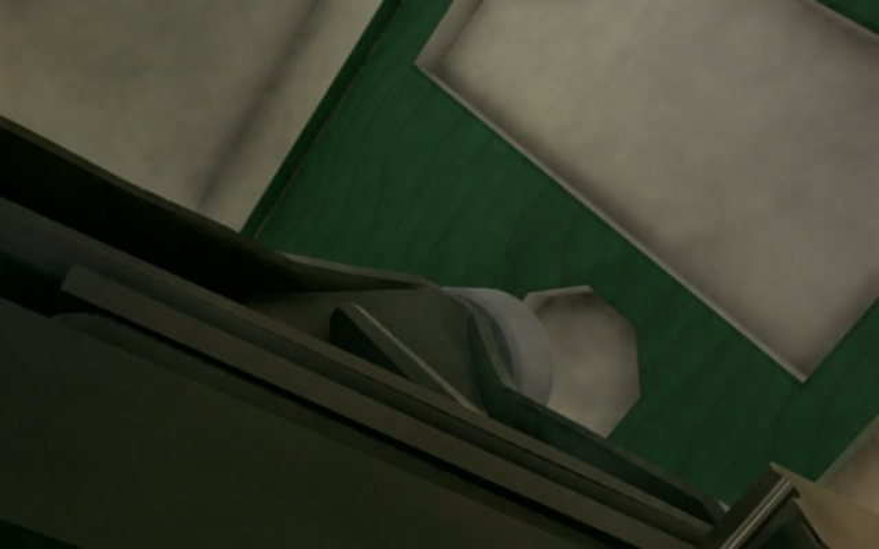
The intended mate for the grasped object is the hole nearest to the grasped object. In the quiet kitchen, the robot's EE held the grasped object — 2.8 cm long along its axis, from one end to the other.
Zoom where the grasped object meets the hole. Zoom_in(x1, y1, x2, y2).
zoom_in(290, 149, 690, 549)
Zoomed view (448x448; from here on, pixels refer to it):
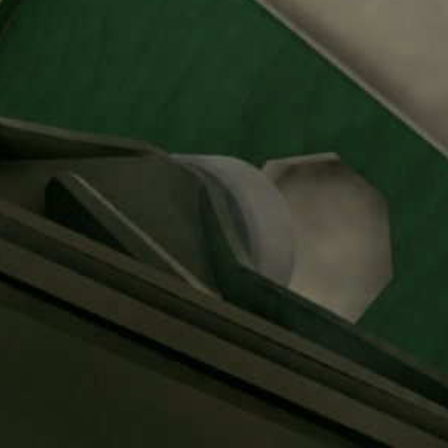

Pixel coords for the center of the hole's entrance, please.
x=302, y=244

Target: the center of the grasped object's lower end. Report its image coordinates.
x=220, y=243

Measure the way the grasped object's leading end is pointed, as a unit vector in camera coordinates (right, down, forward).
[0.55, 0.04, 0.83]

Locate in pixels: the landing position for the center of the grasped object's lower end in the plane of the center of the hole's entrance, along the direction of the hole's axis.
x=280, y=247

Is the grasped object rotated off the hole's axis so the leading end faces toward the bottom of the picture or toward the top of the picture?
up

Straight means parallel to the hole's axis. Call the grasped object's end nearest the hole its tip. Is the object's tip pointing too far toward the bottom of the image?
No

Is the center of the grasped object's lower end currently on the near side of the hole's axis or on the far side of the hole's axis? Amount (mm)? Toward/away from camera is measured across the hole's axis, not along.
far side, 4 mm

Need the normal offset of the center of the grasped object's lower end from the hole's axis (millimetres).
4 mm
